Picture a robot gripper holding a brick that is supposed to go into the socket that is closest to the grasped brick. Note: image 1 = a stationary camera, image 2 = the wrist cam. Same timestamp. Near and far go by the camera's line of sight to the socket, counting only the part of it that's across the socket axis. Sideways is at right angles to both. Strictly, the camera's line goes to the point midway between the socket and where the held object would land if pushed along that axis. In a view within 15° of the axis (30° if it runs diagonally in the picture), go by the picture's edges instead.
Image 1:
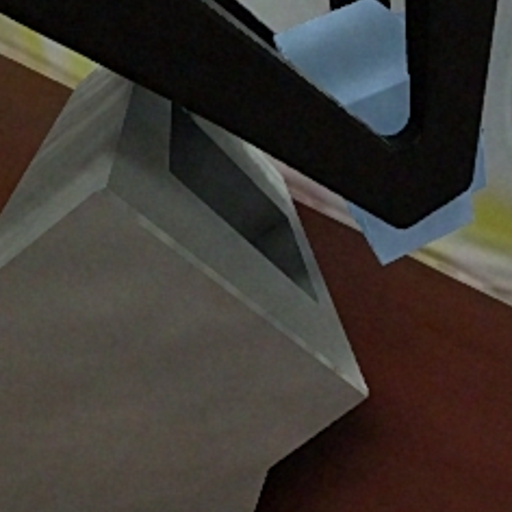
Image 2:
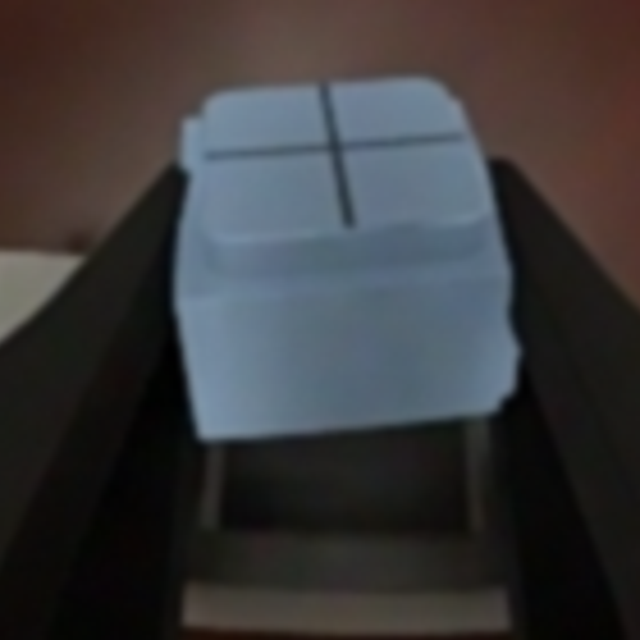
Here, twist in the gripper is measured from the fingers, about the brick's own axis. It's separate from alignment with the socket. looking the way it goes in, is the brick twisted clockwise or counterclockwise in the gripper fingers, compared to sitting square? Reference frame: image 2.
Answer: counterclockwise

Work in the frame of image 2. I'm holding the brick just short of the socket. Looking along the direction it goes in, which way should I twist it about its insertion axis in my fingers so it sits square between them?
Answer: Clockwise

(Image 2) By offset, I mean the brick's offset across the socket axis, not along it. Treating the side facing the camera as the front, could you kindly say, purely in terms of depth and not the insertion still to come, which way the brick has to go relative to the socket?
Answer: Toward the front

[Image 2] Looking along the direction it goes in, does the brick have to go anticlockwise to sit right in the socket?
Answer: No

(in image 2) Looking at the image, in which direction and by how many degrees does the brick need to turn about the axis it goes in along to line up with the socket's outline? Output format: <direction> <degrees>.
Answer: clockwise 8

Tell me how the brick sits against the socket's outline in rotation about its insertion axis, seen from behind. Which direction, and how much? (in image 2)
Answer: Counterclockwise, 8 degrees

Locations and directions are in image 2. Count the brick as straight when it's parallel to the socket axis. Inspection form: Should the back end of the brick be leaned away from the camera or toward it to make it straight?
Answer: The back end should be leaned 15° toward the camera.

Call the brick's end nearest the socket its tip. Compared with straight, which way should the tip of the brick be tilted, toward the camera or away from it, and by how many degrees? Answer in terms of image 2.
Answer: Away from the camera, 15°

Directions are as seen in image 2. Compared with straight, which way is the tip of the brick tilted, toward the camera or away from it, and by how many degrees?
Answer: Toward the camera, 15°
